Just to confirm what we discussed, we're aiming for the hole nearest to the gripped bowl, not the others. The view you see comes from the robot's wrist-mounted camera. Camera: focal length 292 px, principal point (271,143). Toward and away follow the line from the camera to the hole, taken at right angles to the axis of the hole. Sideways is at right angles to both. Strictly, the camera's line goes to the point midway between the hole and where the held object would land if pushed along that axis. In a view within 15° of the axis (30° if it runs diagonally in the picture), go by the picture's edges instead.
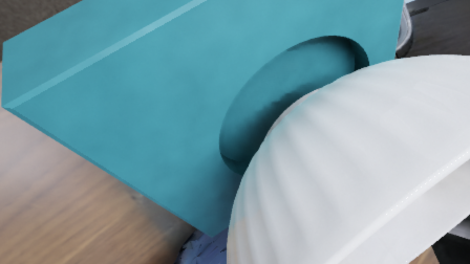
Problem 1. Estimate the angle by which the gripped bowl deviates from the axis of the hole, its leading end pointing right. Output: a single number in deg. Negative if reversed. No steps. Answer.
-1
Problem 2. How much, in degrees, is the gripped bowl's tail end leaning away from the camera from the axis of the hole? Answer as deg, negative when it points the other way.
-1
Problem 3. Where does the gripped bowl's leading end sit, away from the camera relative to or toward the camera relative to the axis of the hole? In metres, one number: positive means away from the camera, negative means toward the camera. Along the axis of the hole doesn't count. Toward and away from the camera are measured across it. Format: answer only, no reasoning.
0.0137
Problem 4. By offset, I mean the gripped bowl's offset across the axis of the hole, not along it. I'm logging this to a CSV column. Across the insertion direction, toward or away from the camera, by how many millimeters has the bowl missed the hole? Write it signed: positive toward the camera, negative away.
-13.7
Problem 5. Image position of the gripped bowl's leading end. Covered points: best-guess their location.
(310,134)
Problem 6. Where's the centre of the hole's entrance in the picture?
(300,118)
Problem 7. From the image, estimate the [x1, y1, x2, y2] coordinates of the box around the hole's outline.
[219, 35, 369, 177]
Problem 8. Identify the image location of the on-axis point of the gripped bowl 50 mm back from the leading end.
(382,213)
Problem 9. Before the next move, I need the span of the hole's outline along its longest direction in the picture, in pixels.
180 px
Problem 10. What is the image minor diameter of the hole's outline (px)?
102 px
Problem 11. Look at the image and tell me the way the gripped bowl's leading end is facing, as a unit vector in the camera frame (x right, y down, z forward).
[-0.50, -0.66, 0.56]
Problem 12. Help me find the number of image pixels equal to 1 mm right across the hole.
2.2
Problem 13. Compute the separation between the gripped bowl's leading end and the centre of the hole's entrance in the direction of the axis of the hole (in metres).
0.0020 m
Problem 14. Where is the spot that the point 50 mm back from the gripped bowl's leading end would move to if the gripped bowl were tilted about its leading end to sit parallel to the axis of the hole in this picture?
(381,215)
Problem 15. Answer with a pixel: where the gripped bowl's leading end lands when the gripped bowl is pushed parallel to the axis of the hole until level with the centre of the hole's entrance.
(308,131)
